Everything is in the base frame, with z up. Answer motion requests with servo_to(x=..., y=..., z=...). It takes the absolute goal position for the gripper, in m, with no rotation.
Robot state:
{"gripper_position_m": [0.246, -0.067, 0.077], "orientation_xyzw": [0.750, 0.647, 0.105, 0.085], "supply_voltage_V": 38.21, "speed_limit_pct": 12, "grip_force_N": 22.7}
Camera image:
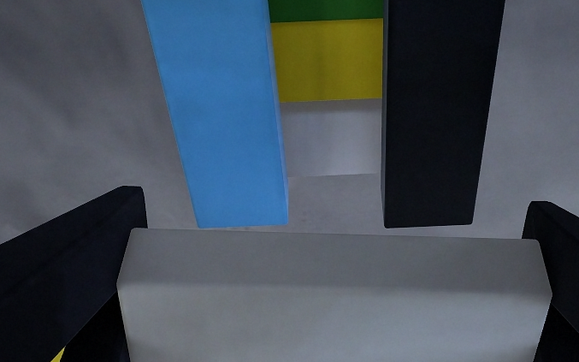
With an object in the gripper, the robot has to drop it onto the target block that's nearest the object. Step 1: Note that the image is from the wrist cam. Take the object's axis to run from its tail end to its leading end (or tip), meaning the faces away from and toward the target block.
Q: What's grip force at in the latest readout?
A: 22.7 N
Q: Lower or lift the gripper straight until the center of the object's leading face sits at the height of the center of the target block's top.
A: servo_to(x=0.246, y=-0.067, z=0.035)
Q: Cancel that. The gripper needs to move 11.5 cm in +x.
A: servo_to(x=0.361, y=-0.067, z=0.077)
